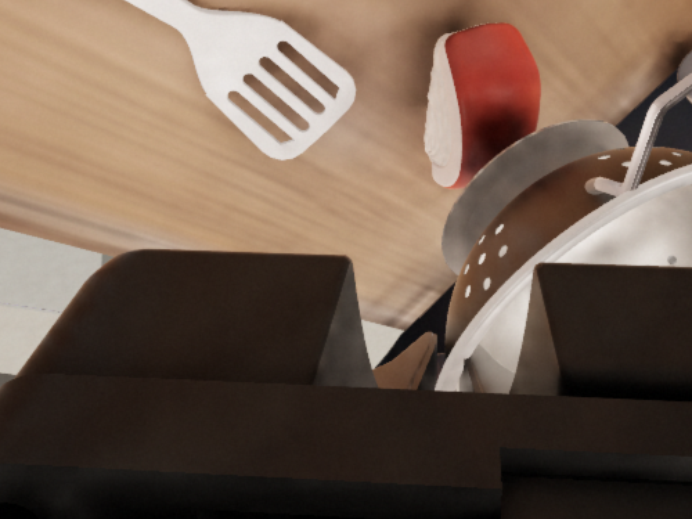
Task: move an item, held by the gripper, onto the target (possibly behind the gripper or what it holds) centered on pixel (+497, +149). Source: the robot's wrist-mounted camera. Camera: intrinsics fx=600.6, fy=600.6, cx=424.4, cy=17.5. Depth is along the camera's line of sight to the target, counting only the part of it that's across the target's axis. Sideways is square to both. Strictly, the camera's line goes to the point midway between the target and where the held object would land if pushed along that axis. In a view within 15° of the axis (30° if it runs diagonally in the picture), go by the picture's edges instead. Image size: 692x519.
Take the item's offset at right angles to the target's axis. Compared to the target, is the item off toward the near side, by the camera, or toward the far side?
Toward the far side, 4.2 mm.
